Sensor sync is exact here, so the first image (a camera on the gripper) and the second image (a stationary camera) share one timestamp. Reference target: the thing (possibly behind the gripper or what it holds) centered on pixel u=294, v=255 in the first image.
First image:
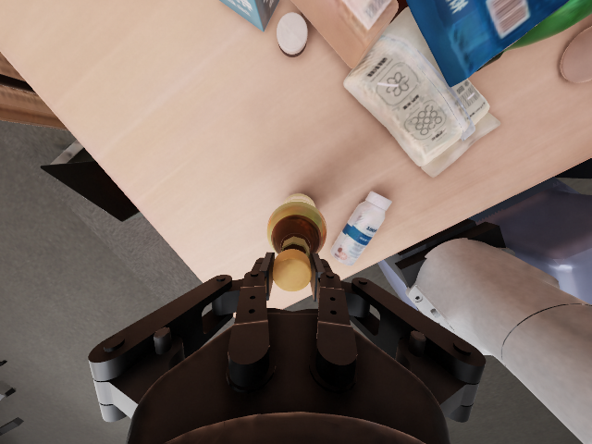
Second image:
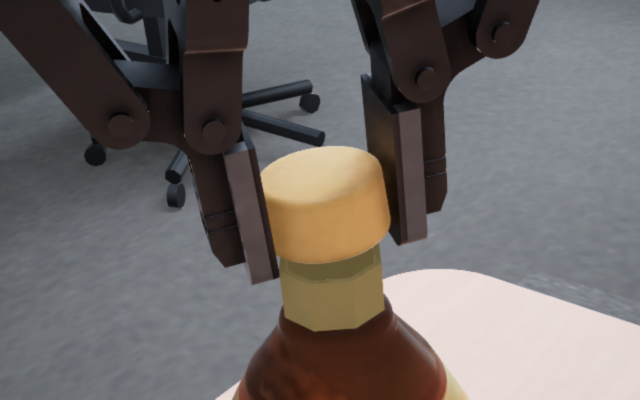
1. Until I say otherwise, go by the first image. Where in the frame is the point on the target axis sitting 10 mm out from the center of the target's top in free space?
[294, 261]

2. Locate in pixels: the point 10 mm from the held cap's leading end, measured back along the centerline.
[291, 271]

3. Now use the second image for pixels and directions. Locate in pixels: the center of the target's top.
[329, 255]

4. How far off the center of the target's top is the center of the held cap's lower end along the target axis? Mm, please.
2 mm

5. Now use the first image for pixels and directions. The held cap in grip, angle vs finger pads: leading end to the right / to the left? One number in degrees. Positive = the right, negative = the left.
0

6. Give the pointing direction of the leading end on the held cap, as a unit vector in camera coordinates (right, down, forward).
[-0.02, -0.30, 0.95]

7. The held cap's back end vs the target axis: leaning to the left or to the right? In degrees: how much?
Right, 4°

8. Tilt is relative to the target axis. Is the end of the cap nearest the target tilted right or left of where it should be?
left

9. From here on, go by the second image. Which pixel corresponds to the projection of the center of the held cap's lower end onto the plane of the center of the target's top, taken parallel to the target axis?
[328, 239]

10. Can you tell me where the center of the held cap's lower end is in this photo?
[327, 231]

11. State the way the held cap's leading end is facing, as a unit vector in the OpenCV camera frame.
[0.15, 0.87, 0.46]

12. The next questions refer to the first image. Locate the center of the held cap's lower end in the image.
[291, 265]

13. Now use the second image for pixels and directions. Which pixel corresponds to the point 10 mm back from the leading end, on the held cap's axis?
[321, 195]

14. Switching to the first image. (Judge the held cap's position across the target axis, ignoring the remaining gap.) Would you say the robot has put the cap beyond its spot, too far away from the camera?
Yes

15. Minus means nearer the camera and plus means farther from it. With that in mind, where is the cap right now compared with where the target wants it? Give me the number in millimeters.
+8 mm

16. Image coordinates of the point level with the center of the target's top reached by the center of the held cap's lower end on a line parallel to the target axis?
[292, 263]

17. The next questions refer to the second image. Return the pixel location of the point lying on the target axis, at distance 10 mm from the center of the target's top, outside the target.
[325, 218]

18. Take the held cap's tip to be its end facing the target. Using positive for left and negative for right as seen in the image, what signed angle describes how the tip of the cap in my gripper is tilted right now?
-4°

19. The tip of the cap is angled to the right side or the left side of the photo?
It is angled to the right side.

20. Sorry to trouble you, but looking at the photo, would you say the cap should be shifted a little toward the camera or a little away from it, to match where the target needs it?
toward

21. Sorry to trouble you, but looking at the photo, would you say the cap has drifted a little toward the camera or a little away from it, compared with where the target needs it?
away
